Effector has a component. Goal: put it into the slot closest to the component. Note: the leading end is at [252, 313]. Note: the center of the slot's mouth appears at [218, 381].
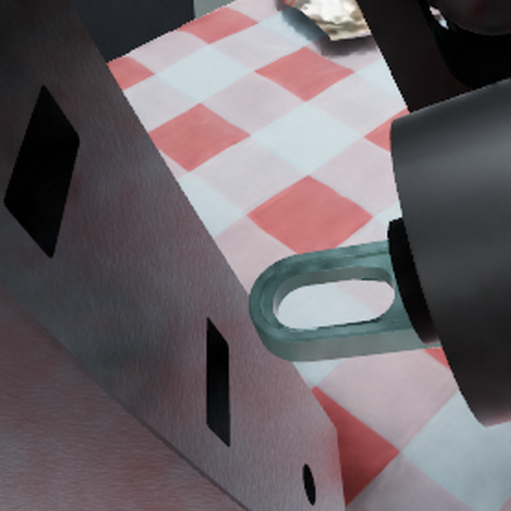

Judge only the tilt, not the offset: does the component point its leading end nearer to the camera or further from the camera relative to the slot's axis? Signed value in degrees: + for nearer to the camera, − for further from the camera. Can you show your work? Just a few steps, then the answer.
If it were straight, the component would be seen about 74° from end-on
It's seen about 77° from end-on
Its tail end leans 77 - 74 = 3° further from the camera, so its leading end points nearer to the camera
Answer: 3
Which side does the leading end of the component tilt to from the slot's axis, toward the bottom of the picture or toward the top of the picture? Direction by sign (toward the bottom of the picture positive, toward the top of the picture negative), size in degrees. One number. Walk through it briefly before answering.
Leading end at [252, 313]
20 mm back along its center line: [359, 299]
If it were straight, that would be at [356, 288]
The difference has a component of 12.0 px toward the bottom of the picture
At about 5.51 px/mm, that's 12.0 / 5.51 = 2.2 mm
Its tail end leans asin(2.2 / 20) = 6° that way, so its leading end points toward the top of the picture
Answer: -6
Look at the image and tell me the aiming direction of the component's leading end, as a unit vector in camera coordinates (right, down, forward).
[-0.98, 0.14, 0.12]
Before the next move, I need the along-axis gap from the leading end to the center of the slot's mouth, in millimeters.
10.3
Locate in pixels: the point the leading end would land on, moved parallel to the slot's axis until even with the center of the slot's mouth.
[201, 325]
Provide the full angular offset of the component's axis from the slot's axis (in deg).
7
